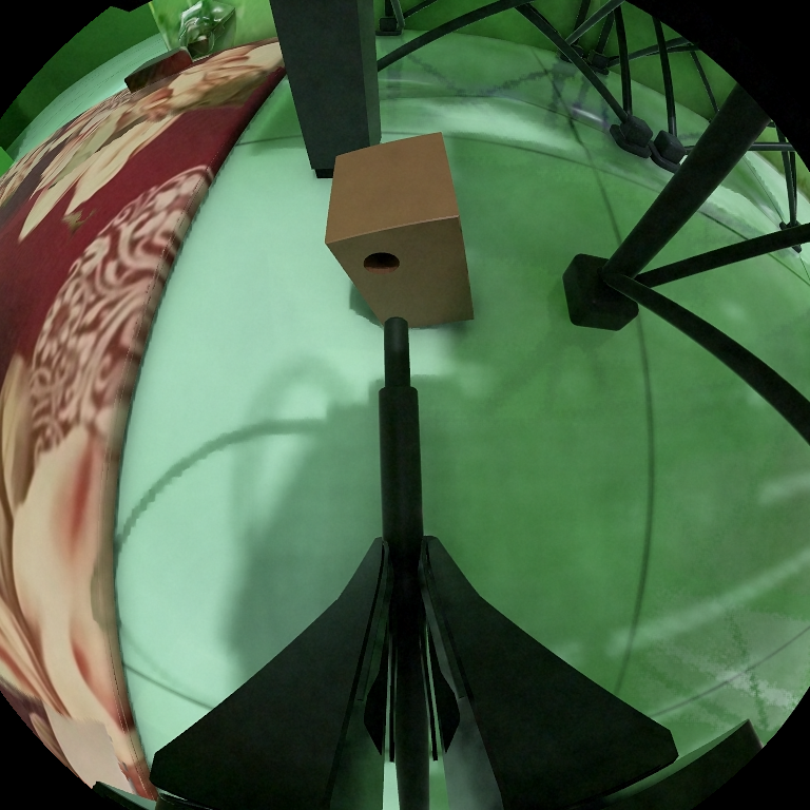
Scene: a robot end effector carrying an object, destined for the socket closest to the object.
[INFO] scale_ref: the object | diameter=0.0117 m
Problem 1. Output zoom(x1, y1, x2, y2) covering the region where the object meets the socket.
zoom(200, 210, 450, 460)
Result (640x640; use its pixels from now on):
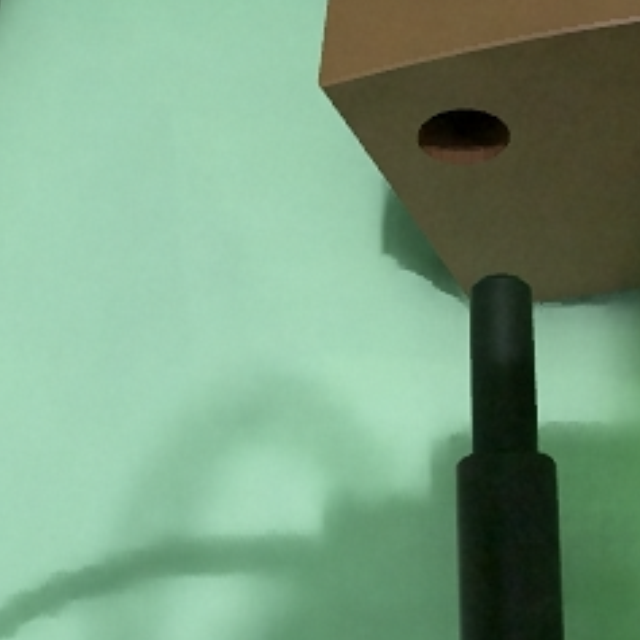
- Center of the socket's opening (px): (463, 137)
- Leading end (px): (500, 286)
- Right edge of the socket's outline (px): (510, 136)
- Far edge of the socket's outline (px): (464, 164)
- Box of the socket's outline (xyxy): [417, 109, 510, 164]
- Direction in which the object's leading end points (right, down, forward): [-0.04, -0.97, 0.22]
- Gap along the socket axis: 24.9 mm
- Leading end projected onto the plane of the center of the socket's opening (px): (495, 128)
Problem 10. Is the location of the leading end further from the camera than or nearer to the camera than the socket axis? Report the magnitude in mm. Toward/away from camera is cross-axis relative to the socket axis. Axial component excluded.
Nearer, 2.0 mm
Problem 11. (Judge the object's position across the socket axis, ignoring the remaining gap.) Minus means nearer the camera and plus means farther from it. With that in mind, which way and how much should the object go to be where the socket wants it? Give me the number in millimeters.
+2.0 mm
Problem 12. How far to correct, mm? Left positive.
4.3 mm
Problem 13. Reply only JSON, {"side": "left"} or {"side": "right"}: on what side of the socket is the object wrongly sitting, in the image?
{"side": "right"}
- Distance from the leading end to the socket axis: 4.8 mm
